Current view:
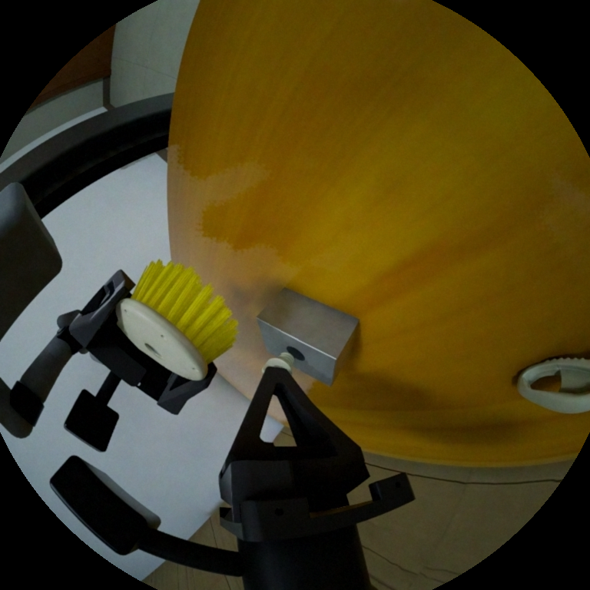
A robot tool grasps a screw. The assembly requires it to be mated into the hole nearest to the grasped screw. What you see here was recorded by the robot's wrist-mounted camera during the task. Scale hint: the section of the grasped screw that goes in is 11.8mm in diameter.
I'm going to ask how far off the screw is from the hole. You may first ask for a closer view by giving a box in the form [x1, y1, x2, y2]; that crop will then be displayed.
[230, 310, 330, 410]
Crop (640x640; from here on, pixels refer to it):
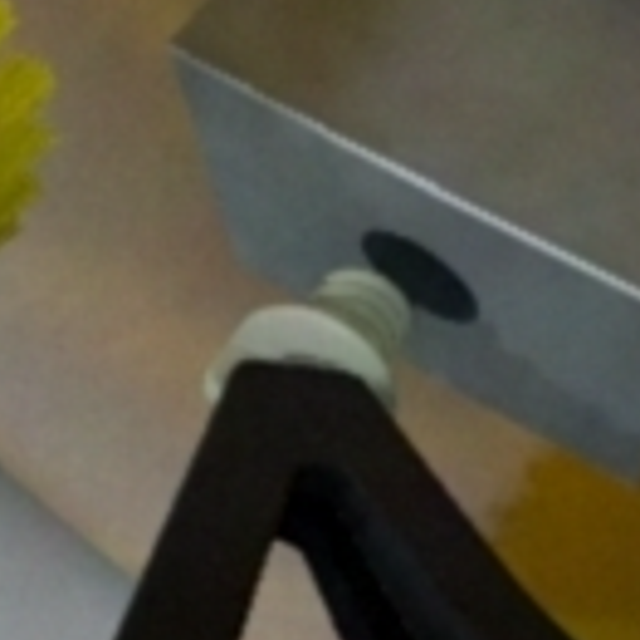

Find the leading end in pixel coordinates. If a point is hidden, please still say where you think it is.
(368, 302)

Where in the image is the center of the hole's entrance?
(419, 277)

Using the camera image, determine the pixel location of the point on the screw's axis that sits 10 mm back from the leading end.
(333, 352)

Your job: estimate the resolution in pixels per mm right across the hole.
8.3

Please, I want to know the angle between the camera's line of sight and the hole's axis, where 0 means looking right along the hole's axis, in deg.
68

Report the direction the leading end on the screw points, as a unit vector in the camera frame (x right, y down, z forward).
[0.38, -0.35, 0.86]

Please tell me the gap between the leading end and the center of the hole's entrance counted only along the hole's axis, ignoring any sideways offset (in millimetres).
6.5

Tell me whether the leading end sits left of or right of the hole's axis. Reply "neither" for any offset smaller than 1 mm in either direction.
Left

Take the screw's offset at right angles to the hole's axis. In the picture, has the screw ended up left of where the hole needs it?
Yes

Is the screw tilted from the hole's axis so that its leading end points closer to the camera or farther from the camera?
Farther

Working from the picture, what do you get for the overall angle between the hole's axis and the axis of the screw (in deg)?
26
